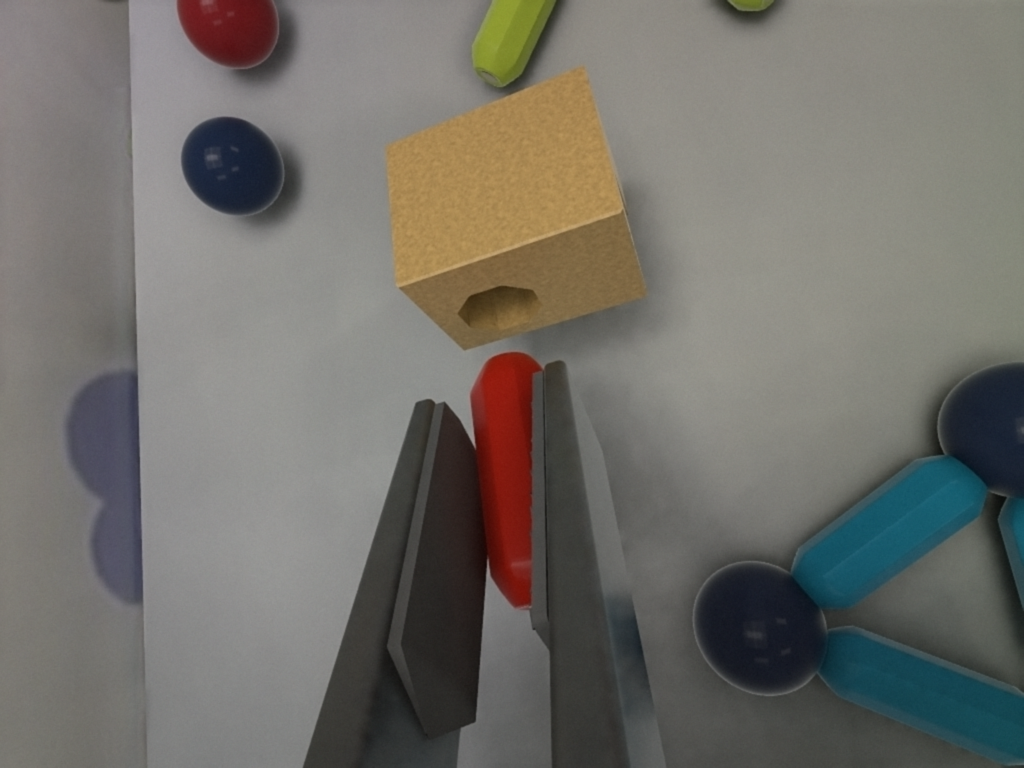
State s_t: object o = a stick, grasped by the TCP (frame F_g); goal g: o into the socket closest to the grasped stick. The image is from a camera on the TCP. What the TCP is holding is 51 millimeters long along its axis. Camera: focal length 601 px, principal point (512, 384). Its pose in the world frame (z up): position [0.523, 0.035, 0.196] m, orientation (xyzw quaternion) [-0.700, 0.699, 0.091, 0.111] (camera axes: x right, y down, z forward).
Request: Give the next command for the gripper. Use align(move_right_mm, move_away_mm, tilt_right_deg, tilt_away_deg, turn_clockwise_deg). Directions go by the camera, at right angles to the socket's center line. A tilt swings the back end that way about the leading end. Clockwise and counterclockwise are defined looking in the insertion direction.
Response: align(0.0, 0.1, 0, 3, 0)
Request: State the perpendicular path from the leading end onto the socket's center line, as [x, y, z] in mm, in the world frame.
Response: [0.0, 0.0, -0.1]
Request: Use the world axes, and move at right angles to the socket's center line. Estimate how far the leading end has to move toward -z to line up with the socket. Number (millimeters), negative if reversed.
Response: 0.1
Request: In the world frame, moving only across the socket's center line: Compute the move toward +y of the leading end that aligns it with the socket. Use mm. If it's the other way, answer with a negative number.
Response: 0.0
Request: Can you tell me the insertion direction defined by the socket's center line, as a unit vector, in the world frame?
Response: [0.92, 0.25, -0.32]
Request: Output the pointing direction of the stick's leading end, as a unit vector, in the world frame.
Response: [0.89, 0.25, -0.37]
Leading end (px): (508, 364)
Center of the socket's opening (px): (500, 309)
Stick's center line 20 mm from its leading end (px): (521, 448)
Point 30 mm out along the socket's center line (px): (519, 432)
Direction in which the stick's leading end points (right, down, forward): [-0.13, -0.88, 0.45]
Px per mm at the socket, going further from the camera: 2.2
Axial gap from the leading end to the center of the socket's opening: 14.0 mm
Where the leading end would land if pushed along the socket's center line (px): (500, 309)
